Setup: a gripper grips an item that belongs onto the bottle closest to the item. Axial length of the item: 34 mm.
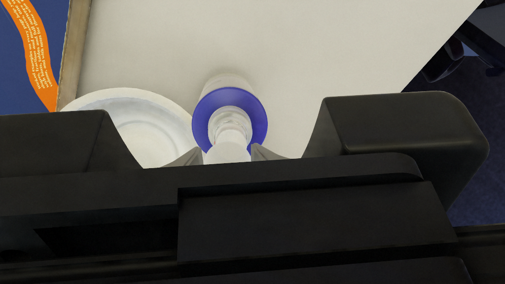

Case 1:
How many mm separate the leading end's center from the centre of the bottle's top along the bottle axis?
Unclear from nearly end-on: probably 18 to 39 mm. A look from the side would help.
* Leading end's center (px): [227, 163]
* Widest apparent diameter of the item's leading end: 48 px
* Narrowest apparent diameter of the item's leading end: 45 px
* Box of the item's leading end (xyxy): [203, 140, 251, 186]
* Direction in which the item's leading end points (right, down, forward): [-0.07, -0.24, 0.97]
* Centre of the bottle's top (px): [231, 144]
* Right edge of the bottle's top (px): [247, 144]
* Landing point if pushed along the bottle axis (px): [227, 148]
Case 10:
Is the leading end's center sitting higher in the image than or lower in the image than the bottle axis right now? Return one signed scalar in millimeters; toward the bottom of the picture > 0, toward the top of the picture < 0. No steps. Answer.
+2
